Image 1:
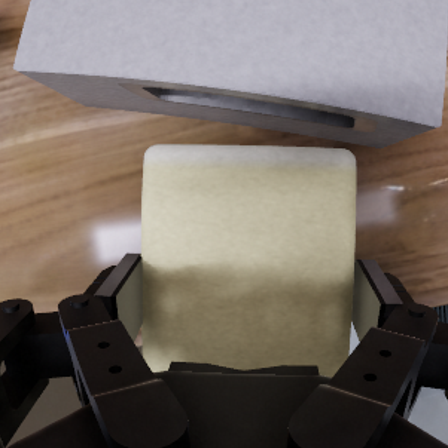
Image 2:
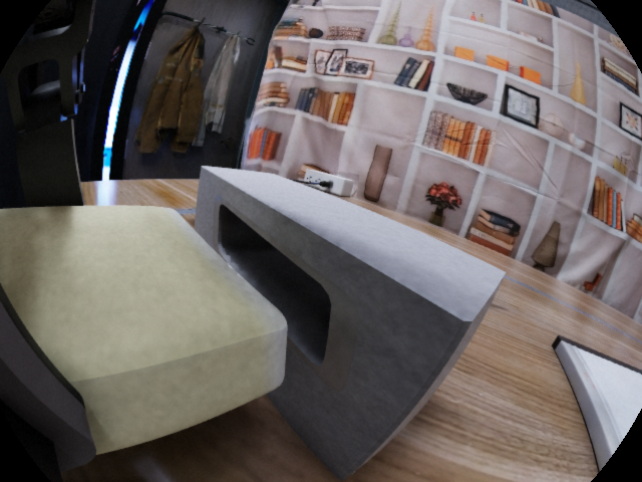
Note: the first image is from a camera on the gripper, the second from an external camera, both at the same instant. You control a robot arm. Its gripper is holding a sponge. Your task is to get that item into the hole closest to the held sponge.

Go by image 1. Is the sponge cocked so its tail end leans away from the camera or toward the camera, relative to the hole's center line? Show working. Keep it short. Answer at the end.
If it were straight, the sponge would be seen about 84° from end-on
It's seen about 79° from end-on
Its tail end leans 84 - 79 = 5° toward the camera, so its leading end points away from the camera
Answer: toward
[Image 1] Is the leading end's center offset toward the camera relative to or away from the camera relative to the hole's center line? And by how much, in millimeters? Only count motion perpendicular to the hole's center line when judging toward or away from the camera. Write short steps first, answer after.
Image 1: leading end at (254, 147), hole at (251, 106)
Image 2: leading end at (213, 271), hole at (253, 263)
Let g be the gap along the axis, d the offset away from image 1's camera, and s the offset to the right in image 1
s ≈ 3.1 mm
In image 1 it looks 14.3 mm out along the axis: 0.98 g + 0.2 d = 14.3
In image 2 it looks 1.1 mm across the axis (down is positive): 0.86 d + 0.51 s = 1.1
Solving: g = 14.7 mm, d = -0.6 mm
Answer: toward, 0.6 mm
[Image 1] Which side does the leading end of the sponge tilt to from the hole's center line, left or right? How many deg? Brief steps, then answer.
Leading end at (254, 147)
50 mm back along its center line: (250, 290)
If it were straight, that would be at (233, 287)
The difference has a component of 17.7 px right
At about 2.85 px/mm, that's 17.7 / 2.85 = 6.2 mm
Its tail end leans asin(6.2 / 50) = 7° that way, so its leading end points left
Answer: left, 7°
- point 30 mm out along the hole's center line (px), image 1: (238, 189)
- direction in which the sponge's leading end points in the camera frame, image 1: [0.02, -1.00, 0.02]
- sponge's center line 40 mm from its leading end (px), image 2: (72, 282)
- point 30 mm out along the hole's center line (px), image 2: (160, 271)
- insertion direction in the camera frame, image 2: [0.74, -0.03, 0.67]
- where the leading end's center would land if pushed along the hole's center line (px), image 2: (257, 267)
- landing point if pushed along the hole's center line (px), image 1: (260, 107)
